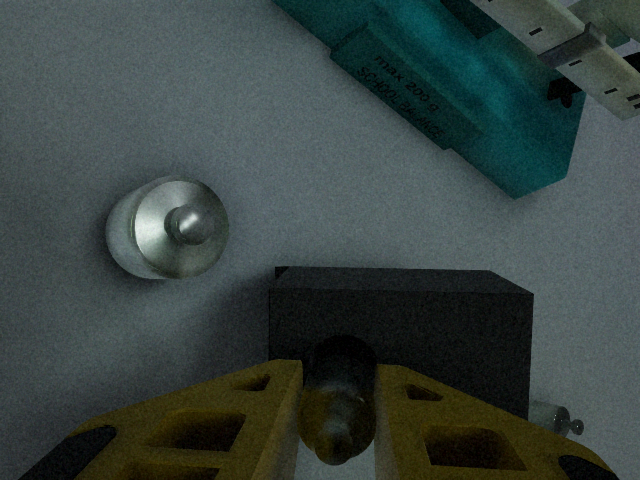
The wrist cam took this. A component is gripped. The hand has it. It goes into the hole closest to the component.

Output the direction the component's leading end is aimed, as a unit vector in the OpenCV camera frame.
[0.09, -0.16, 0.98]
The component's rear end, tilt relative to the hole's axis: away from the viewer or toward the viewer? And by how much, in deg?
away, 5°
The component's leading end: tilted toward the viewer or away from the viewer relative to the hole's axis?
toward
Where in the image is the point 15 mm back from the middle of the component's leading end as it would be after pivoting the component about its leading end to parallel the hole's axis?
(337, 418)
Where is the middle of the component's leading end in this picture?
(340, 386)
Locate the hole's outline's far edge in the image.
(340, 403)
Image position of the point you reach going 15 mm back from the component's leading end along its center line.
(336, 424)
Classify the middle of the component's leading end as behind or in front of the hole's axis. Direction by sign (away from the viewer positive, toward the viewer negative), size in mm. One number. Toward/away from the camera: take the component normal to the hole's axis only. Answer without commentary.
+2.6
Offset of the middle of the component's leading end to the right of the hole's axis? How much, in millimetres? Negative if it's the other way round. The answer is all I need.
-0.3
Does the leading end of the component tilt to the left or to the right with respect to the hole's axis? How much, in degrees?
right, 1°
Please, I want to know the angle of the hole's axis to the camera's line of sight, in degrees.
19°
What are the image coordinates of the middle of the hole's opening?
(343, 369)
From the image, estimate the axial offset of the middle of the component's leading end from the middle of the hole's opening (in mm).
3.1 mm
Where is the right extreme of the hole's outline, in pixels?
(379, 373)
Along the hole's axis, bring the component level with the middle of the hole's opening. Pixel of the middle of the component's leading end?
(340, 381)
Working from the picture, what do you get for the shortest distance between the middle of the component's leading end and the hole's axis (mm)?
2.6 mm
